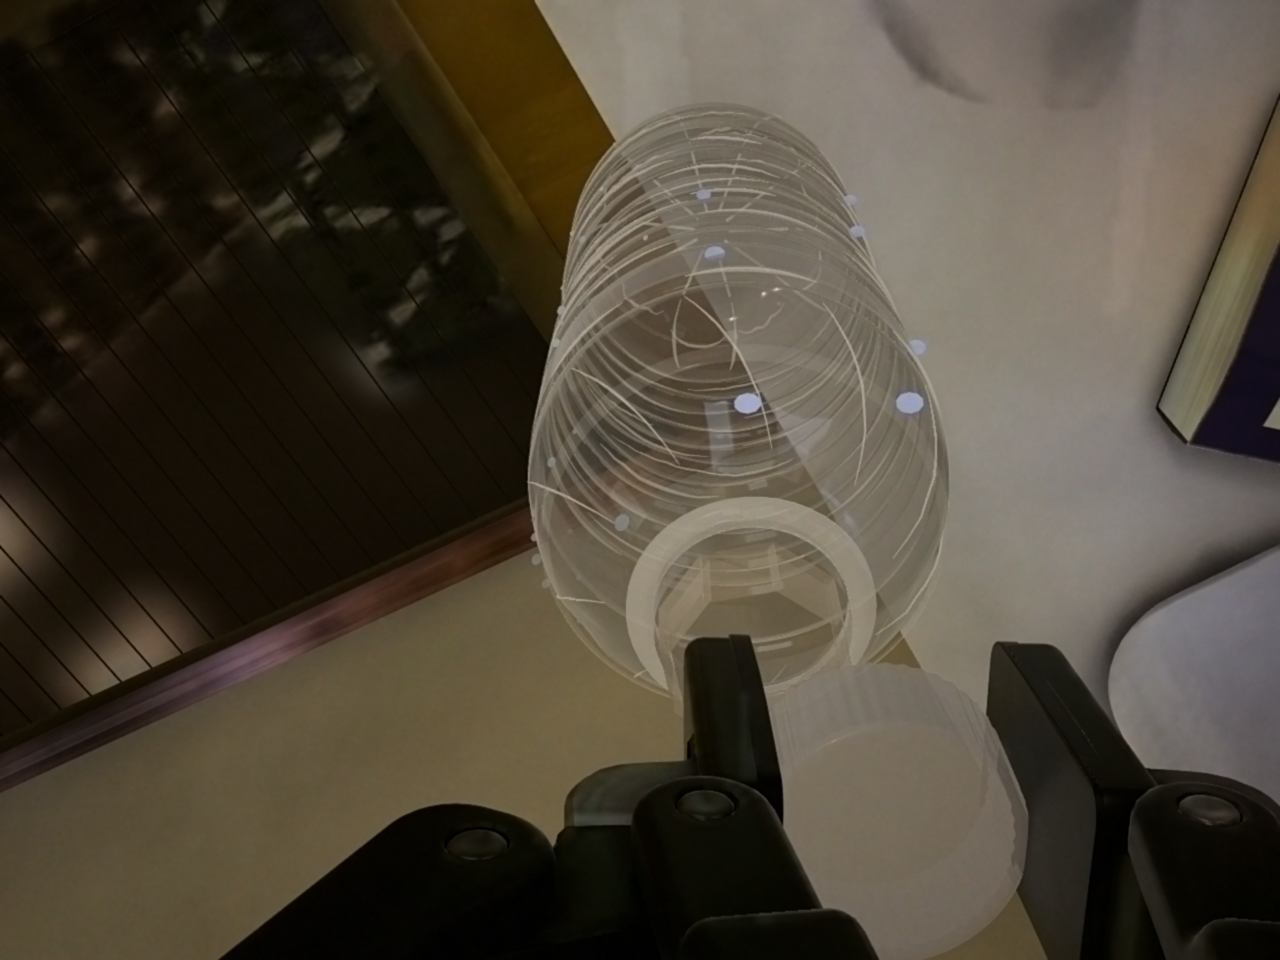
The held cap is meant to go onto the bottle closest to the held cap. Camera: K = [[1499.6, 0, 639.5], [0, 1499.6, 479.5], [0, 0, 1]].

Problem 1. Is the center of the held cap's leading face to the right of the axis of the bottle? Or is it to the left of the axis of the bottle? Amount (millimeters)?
Right, 11 mm
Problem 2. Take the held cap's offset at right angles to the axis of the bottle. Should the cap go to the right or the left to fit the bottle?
It should go to the left.
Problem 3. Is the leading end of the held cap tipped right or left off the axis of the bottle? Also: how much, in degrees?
Left, 2.0 deg
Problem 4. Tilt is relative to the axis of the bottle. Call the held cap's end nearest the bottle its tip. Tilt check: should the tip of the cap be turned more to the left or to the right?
right
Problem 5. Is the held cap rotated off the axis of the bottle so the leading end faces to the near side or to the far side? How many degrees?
Far side, 7.3 deg
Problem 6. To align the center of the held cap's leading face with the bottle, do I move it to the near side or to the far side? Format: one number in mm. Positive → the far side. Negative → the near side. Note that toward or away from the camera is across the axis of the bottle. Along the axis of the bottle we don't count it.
-5
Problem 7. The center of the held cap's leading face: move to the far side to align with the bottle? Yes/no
No
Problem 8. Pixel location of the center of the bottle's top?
(756, 665)
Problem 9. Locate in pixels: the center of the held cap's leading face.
(871, 782)
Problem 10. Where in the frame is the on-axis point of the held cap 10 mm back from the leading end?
(885, 831)
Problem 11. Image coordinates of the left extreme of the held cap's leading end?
(739, 802)
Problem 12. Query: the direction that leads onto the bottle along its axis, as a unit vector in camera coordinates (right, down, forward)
[0.01, -0.43, 0.90]
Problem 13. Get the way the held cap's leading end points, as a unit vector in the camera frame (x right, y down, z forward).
[0.00, -0.31, 0.95]
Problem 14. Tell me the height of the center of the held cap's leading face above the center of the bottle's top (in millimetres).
19 mm
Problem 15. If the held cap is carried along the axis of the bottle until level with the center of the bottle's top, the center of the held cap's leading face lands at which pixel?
(852, 686)
